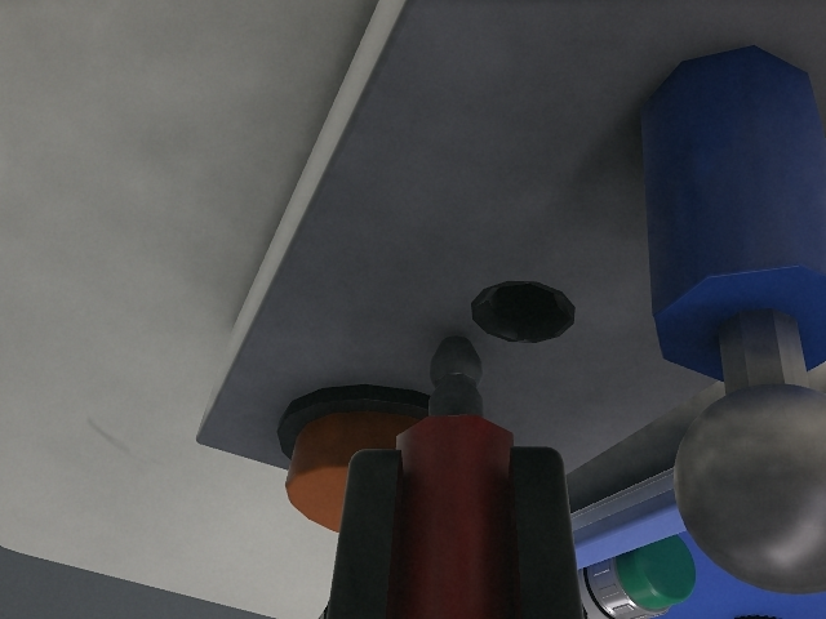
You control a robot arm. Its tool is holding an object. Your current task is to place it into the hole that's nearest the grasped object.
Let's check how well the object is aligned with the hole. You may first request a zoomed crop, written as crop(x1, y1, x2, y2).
crop(290, 210, 600, 520)
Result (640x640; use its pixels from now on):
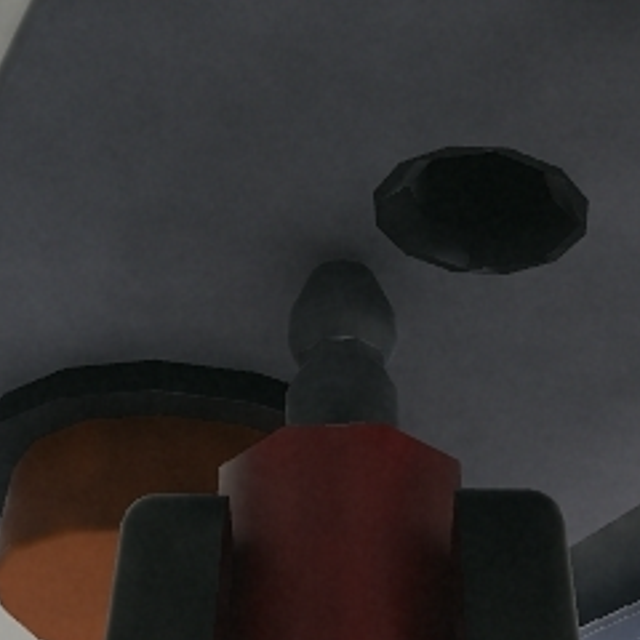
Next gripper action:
Swing the object's tail end 6° to the left and 4° away from the viewer, pivoting on its leading end. Shift the object 9.6 mm to the right and 8.2 mm toward the viewer. Then push it straight in.
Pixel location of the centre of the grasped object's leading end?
[342, 277]
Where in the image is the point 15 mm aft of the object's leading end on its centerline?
[342, 448]
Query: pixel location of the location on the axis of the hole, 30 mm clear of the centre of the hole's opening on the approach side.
[454, 612]
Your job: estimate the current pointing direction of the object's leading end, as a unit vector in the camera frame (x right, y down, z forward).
[0.04, -0.76, 0.65]
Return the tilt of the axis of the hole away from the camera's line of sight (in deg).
53°
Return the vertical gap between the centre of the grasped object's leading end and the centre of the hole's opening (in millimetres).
1.1 mm
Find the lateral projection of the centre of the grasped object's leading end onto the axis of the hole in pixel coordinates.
[479, 225]
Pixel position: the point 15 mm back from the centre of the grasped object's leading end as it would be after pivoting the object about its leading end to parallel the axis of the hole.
[320, 454]
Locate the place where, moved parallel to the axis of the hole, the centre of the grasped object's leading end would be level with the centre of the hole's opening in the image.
[343, 265]
